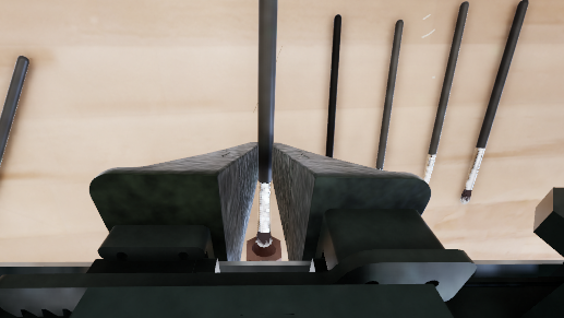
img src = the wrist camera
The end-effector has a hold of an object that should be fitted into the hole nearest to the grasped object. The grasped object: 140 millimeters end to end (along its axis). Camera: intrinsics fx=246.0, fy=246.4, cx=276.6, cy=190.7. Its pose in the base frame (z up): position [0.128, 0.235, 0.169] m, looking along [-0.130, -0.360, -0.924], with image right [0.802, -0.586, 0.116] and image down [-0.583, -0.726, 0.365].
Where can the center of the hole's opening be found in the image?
(263, 249)

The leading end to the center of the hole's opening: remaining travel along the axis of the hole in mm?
2 mm

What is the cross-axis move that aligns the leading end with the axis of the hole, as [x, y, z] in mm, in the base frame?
[-0.2, -0.1, 0.5]

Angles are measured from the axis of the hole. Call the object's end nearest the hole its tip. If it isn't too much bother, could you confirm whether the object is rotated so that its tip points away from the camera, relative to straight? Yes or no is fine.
No

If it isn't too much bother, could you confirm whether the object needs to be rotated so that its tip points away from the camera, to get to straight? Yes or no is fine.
Yes

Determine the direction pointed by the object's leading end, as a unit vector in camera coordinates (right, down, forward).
[-0.04, 0.81, 0.59]

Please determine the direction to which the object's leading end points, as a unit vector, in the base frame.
[-0.58, -0.77, -0.25]

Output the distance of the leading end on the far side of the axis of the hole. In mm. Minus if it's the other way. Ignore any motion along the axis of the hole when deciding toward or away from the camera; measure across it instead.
1

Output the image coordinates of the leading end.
(264, 246)

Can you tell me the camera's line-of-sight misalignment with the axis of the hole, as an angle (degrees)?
31°

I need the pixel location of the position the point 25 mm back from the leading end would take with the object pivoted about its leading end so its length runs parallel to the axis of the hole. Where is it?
(264, 223)

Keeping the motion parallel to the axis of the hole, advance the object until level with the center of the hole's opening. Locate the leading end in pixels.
(264, 248)

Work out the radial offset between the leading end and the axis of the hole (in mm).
1 mm
